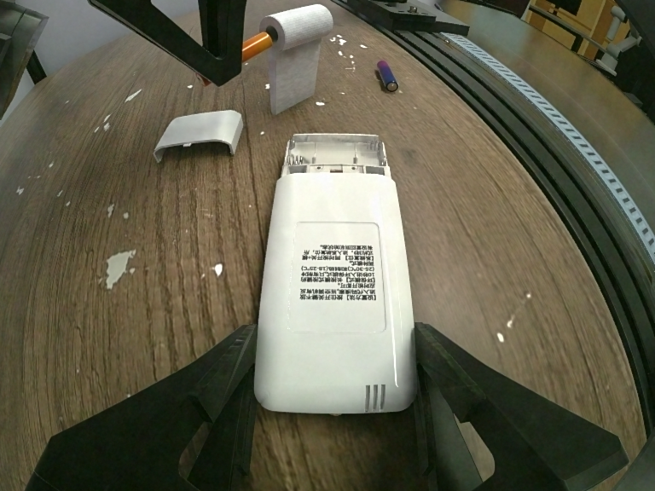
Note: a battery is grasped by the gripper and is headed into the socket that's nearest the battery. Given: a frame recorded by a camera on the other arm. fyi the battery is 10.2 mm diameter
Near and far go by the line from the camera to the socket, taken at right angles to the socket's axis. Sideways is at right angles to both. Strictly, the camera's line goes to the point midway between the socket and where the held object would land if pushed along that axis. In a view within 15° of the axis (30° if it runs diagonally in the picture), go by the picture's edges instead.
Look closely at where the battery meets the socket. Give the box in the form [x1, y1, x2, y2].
[220, 0, 320, 100]
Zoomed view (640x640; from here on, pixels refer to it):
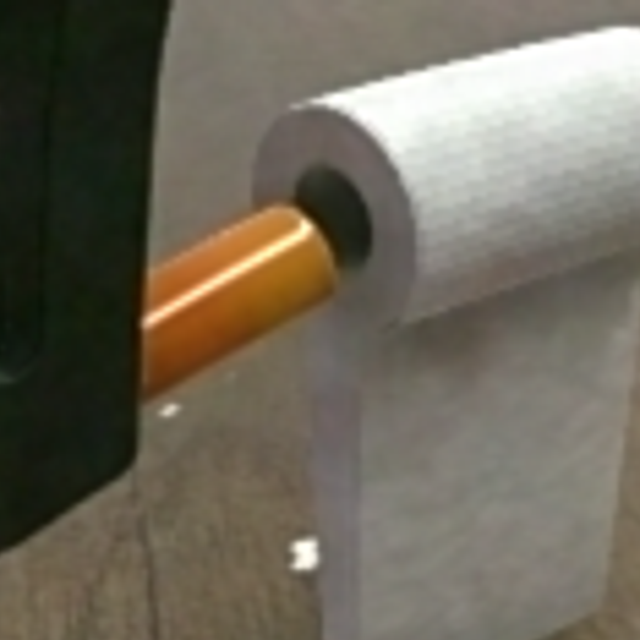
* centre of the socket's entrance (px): (331, 221)
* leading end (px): (304, 252)
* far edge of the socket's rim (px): (296, 233)
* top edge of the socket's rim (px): (311, 166)
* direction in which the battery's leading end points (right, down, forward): [0.71, -0.67, 0.19]
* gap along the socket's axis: 3.5 mm
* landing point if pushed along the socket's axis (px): (336, 241)
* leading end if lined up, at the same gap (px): (299, 232)
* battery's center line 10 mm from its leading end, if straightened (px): (210, 286)

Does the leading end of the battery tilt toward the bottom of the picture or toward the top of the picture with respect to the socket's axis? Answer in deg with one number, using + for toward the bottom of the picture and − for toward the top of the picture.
-8
